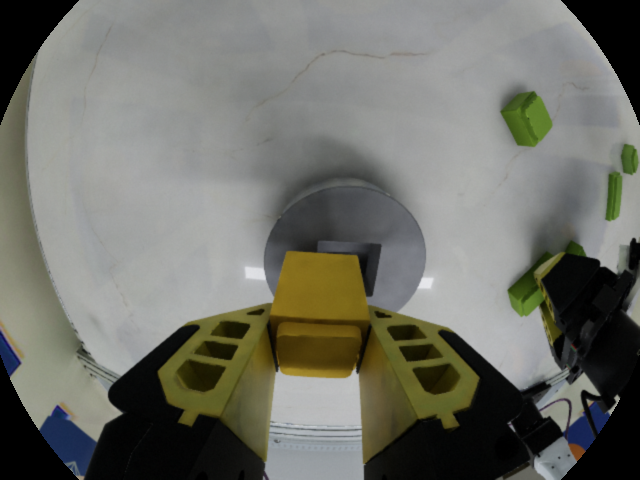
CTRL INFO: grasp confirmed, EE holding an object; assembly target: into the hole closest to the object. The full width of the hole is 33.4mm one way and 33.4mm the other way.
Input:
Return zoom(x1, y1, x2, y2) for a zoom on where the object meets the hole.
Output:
zoom(220, 220, 400, 400)
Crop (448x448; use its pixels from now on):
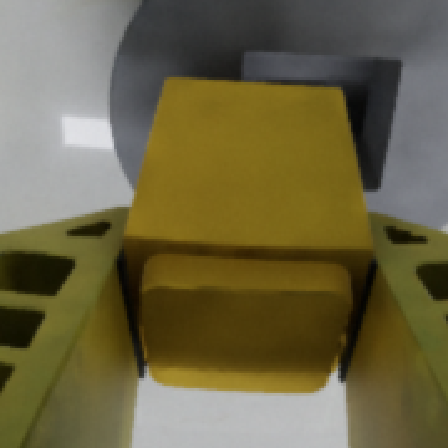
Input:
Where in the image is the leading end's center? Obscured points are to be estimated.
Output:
(248, 152)
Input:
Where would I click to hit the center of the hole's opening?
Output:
(316, 126)
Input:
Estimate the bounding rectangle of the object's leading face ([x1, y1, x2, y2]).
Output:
[164, 75, 343, 215]
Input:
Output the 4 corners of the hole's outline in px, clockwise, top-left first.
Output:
(243, 50), (403, 59), (379, 191), (236, 186)
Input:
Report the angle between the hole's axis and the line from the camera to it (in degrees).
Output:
30°
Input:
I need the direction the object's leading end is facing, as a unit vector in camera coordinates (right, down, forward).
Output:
[0.02, -0.48, 0.88]
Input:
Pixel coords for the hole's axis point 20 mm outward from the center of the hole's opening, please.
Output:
(326, 178)
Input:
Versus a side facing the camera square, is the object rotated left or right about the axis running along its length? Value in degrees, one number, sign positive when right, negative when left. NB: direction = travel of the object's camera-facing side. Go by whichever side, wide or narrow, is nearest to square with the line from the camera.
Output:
2
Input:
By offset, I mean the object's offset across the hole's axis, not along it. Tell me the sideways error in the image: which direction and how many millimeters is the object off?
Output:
Left, 14 mm
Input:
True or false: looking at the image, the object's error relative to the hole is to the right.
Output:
False
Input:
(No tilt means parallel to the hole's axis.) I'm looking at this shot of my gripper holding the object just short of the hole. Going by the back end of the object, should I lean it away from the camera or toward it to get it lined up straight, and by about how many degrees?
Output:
Toward the camera, 7°
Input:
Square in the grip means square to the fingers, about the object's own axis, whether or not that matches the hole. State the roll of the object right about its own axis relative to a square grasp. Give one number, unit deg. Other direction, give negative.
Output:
1
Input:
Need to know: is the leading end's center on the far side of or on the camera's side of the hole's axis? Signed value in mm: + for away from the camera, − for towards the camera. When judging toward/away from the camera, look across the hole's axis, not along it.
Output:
-4
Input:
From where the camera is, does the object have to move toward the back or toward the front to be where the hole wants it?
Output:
back
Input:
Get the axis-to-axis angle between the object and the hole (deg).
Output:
7°
